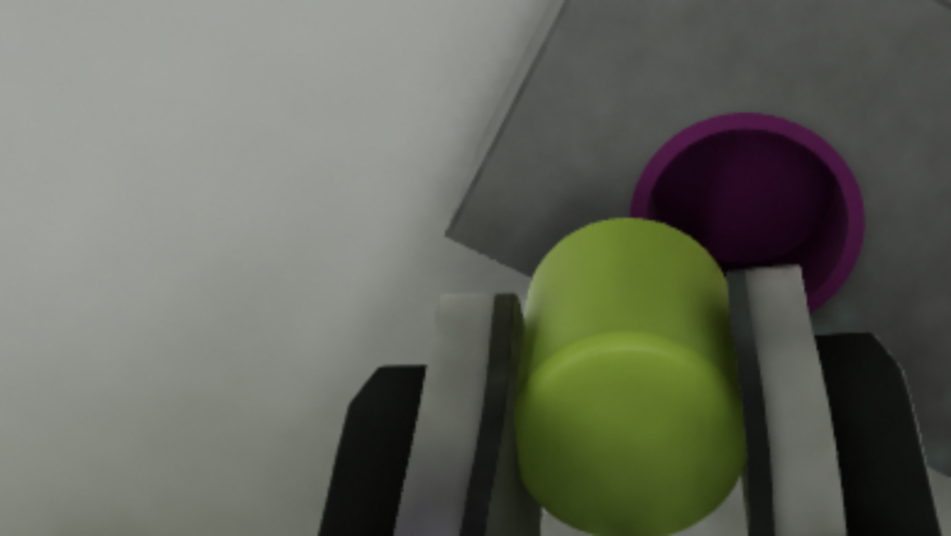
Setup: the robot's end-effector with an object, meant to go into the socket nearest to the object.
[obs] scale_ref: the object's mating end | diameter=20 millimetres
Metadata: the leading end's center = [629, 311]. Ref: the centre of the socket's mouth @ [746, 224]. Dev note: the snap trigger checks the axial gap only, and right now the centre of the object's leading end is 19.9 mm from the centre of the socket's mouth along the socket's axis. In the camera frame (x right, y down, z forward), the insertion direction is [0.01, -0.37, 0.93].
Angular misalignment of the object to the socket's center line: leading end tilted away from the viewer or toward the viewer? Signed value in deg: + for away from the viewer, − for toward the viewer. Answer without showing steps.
-1

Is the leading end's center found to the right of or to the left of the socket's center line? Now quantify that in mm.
11.9 mm left

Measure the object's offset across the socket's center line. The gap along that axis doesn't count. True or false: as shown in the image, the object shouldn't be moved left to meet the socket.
True
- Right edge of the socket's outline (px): [848, 222]
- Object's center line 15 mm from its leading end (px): [625, 388]
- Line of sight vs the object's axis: 26°
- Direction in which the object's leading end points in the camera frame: [0.01, -0.38, 0.92]
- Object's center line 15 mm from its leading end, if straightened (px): [624, 385]
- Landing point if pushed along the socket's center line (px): [635, 232]
